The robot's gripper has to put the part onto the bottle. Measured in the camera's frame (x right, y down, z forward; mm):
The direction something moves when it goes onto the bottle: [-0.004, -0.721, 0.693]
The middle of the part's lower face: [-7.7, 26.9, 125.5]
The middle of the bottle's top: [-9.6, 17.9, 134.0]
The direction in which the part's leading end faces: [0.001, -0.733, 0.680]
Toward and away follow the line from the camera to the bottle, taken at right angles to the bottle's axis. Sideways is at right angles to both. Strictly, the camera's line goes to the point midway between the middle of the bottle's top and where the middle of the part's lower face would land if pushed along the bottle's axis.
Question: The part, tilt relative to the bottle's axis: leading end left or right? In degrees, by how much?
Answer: Right, 0.2°

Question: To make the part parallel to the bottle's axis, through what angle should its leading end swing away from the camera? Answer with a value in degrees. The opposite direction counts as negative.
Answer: 1.0

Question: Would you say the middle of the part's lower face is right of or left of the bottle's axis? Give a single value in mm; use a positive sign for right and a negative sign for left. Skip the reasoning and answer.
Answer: 1.9
